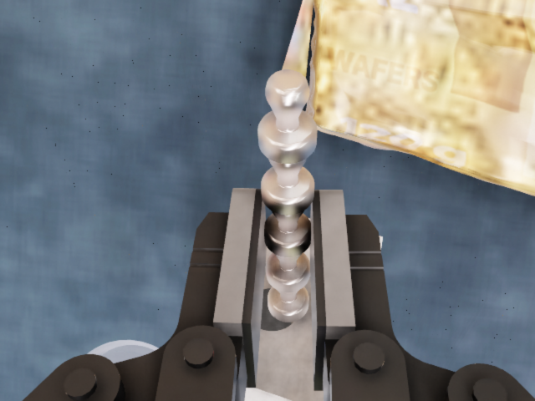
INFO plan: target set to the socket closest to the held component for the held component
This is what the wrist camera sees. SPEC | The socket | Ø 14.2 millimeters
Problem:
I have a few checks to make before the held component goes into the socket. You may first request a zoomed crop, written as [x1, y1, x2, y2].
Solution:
[190, 150, 390, 350]
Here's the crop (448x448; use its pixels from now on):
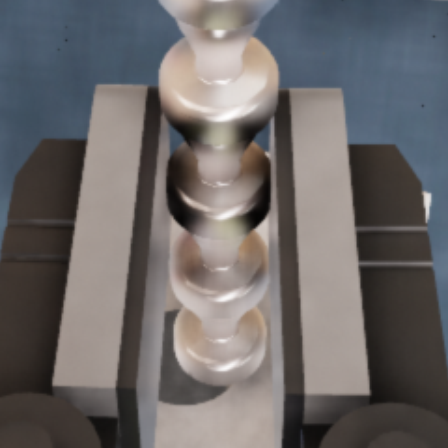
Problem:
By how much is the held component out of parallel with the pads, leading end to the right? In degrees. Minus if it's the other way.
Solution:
0
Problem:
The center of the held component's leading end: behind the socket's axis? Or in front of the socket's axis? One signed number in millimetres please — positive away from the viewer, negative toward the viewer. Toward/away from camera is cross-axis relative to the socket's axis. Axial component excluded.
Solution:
0
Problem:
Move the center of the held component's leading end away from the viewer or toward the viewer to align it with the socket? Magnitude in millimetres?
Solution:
0 mm
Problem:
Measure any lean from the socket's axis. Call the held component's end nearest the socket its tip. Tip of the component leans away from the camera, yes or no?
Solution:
Yes
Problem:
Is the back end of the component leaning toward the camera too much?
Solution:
Yes
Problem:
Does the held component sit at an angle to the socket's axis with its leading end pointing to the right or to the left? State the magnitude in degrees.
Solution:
0°
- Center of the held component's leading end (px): (219,347)
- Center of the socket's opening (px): (184,355)
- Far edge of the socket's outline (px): (184,308)
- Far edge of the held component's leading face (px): (218,307)
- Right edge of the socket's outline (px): (243,354)
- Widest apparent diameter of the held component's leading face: 91 px
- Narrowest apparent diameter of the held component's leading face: 81 px
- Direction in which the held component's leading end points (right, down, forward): [0.03, 0.62, 0.79]
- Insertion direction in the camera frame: [0.03, 0.72, 0.69]
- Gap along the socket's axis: 2 mm
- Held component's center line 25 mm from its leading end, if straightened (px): (218,206)
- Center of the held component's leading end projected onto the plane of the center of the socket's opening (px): (219,355)
